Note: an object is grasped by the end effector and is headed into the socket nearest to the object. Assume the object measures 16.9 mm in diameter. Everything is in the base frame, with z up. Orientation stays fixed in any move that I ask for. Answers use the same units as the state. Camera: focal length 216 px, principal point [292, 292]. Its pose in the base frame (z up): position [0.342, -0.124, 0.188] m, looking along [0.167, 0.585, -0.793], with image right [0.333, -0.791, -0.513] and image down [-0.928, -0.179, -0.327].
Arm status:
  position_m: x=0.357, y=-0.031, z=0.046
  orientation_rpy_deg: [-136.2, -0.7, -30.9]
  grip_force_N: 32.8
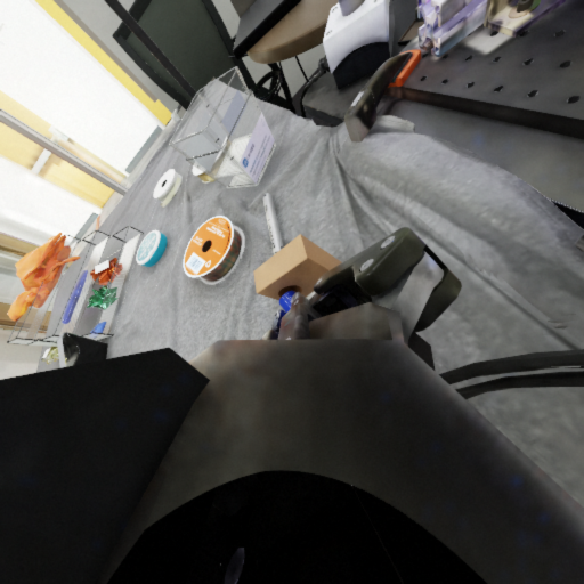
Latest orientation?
[-136.2, -0.7, -30.9]
